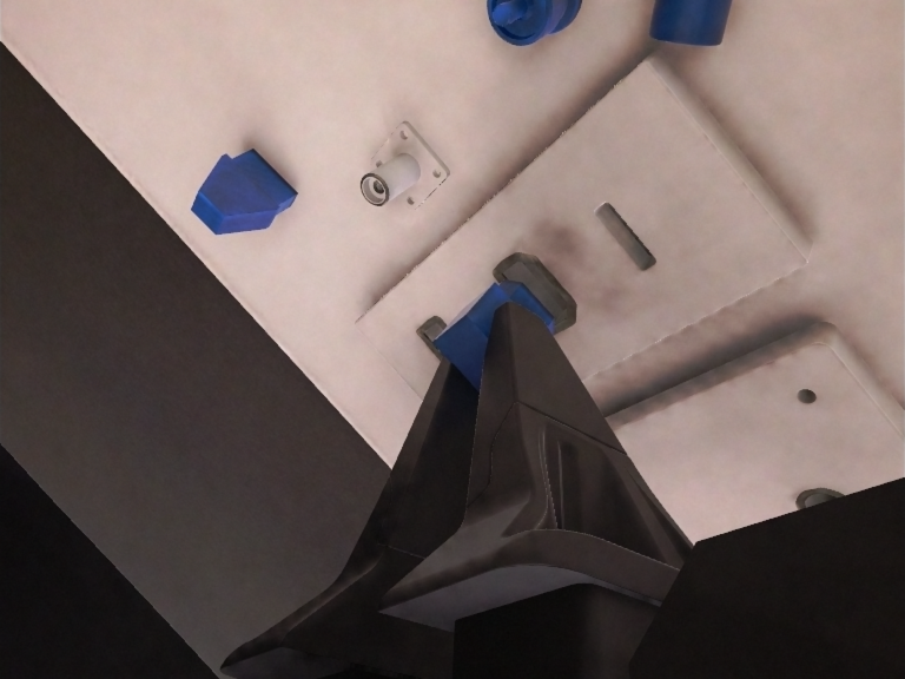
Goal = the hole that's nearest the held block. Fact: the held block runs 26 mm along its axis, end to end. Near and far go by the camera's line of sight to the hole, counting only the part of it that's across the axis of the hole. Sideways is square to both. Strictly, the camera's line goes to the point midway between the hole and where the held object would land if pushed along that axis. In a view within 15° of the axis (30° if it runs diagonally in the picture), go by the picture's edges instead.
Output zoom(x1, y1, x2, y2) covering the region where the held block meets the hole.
zoom(420, 200, 630, 410)
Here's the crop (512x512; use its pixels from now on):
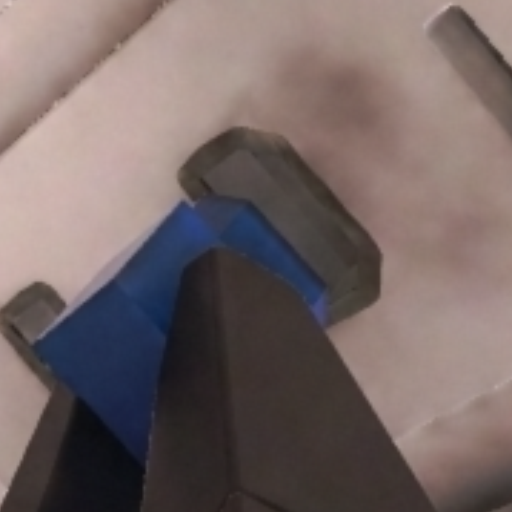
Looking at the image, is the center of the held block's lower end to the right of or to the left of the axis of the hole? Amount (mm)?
Right, 0.4 mm
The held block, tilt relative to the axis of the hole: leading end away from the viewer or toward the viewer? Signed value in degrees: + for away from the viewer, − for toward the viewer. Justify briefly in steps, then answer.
Leading end at (258, 266)
20 mm back along its center line: (177, 370)
If it were straight, that would be at (164, 378)
The difference has a component of 13.7 px toward the viewer
At about 8.02 px/mm, that's 13.7 / 8.02 = 1.7 mm
Its back end leans asin(1.7 / 20) = 5° that way, so its leading end points away from the viewer
=> 5
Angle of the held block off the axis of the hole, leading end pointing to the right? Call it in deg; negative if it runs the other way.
-1
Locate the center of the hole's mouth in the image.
(287, 226)
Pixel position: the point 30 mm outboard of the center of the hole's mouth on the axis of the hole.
(149, 389)
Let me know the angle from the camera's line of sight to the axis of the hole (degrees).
39°
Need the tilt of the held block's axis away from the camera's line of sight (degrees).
35°
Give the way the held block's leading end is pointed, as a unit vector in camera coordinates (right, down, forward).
[0.44, -0.49, 0.75]
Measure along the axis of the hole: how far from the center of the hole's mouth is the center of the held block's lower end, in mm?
8.3 mm
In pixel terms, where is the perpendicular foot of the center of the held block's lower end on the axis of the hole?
(252, 267)
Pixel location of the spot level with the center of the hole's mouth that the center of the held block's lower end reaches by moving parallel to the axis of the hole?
(293, 225)
